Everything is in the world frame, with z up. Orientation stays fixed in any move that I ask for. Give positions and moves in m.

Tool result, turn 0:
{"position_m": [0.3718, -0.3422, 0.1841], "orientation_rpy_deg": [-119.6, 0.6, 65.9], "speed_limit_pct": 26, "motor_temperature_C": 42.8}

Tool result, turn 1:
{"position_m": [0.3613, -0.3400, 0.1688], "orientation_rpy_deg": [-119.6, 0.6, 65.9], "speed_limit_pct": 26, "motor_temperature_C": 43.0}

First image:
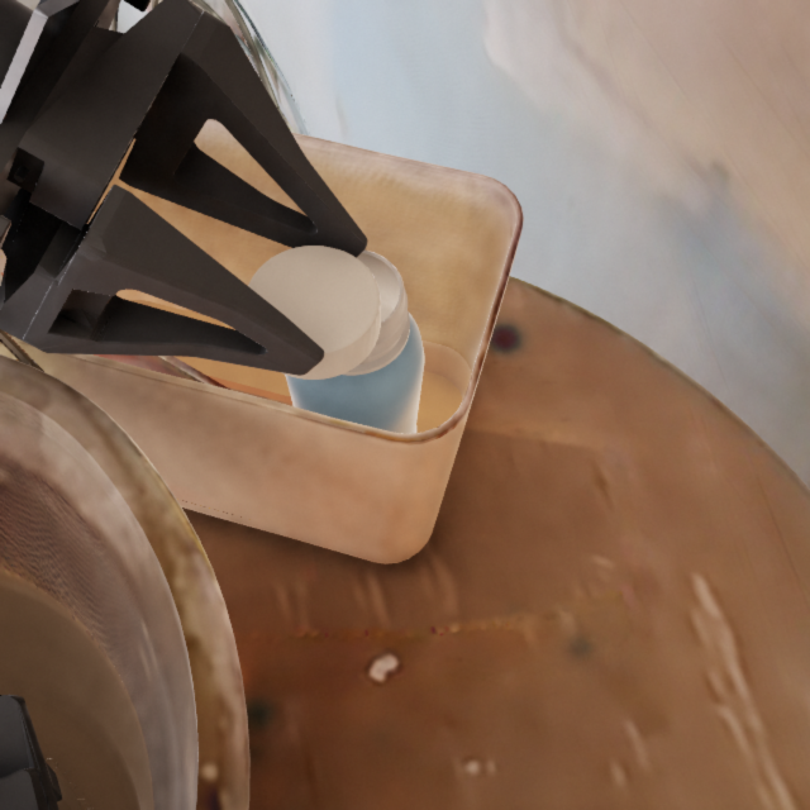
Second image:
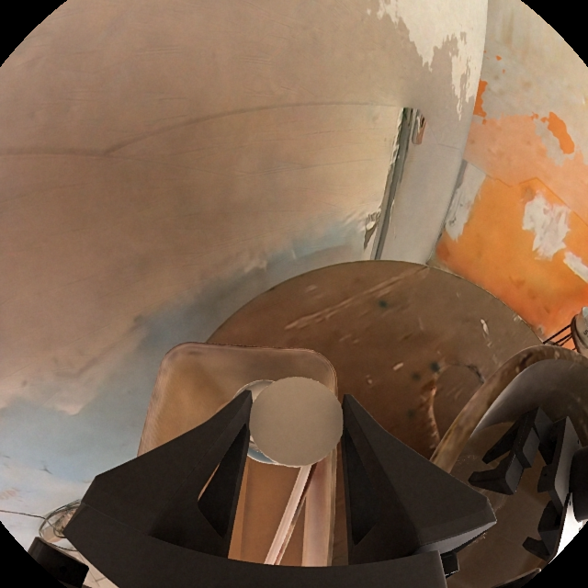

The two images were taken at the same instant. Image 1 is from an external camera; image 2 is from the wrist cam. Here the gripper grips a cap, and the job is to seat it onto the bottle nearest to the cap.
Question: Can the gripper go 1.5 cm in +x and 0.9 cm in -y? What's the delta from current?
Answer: [0.0150, -0.0090, 0.0000]
